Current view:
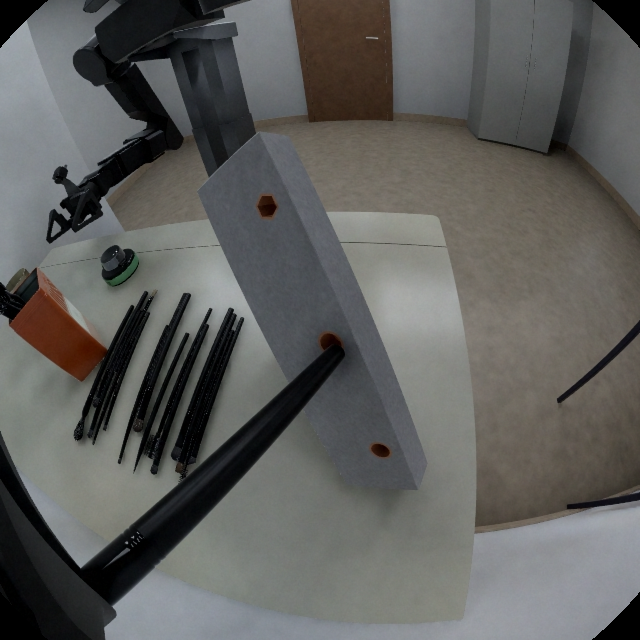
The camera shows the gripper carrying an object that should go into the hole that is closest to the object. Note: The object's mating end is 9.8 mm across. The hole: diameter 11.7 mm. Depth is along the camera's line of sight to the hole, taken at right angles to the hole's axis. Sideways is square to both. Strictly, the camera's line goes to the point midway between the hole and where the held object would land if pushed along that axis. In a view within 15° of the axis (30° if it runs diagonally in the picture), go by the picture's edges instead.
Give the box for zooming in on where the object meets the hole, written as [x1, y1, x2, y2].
[300, 320, 400, 420]
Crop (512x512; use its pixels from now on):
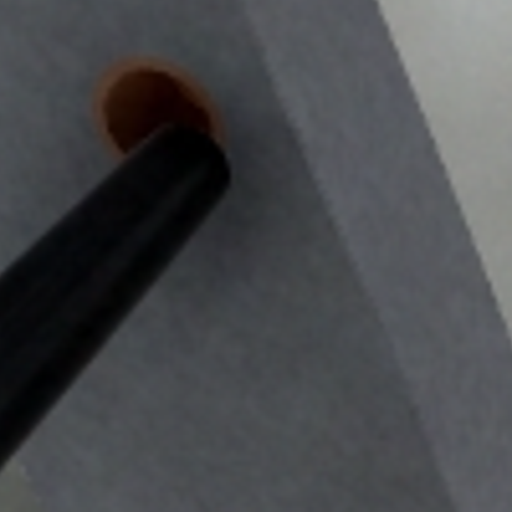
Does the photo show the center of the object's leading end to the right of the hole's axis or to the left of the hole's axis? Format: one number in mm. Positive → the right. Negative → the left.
4.8
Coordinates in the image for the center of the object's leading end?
(192, 161)
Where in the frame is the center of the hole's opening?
(157, 124)
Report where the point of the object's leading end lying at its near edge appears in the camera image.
(218, 134)
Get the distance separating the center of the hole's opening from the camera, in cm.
14.1 cm
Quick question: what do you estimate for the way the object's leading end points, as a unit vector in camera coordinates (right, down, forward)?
[0.49, -0.41, 0.77]
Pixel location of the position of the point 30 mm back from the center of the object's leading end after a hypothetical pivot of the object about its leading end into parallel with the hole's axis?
(25, 341)
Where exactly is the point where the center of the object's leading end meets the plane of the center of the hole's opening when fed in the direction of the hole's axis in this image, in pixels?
(196, 156)
